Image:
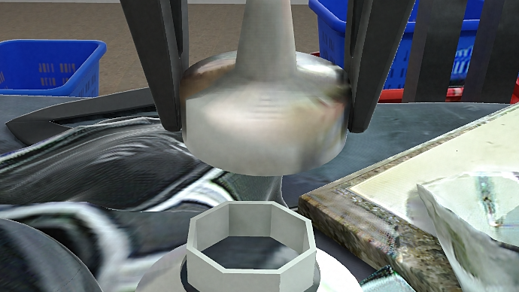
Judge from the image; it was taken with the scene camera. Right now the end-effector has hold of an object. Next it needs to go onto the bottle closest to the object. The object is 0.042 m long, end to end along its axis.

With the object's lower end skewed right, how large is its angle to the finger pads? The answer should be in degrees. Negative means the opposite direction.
-1

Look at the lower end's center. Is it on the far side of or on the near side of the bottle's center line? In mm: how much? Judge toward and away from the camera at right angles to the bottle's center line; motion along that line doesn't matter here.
9.9 mm to the far side
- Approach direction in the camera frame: [0.01, 0.84, 0.54]
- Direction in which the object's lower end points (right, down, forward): [0.01, 0.79, 0.62]
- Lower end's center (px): (263, 133)
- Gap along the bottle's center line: 20.9 mm

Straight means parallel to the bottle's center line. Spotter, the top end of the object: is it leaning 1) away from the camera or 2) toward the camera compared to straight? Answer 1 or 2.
2
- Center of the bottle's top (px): (250, 233)
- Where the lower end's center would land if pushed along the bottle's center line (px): (261, 211)
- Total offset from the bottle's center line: 10.2 mm
